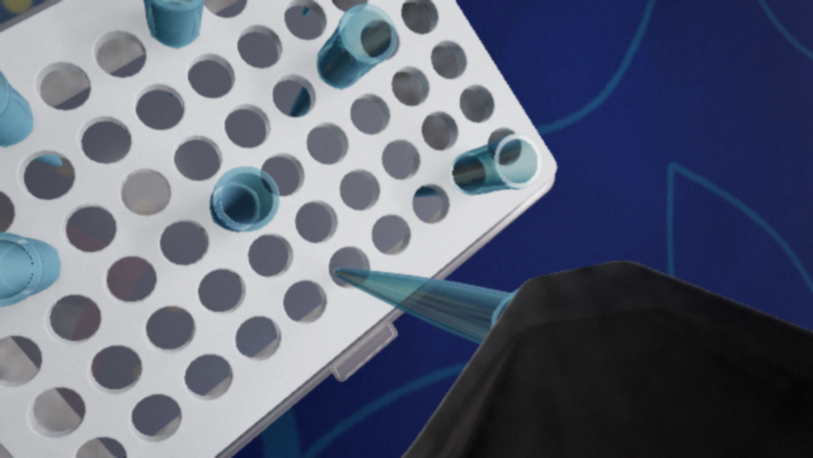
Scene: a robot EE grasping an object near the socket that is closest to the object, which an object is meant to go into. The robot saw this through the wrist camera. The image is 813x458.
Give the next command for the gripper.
Swing the object's rear end 10° left and 6° up in the image, pivoting on its leading end. Move the object 2.5 mm right. Then push it straight in.
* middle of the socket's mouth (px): (349,267)
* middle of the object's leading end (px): (336,271)
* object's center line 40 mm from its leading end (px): (459,308)
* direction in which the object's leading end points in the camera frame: [-0.50, -0.06, 0.86]
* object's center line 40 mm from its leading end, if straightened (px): (414,277)
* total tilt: 11°
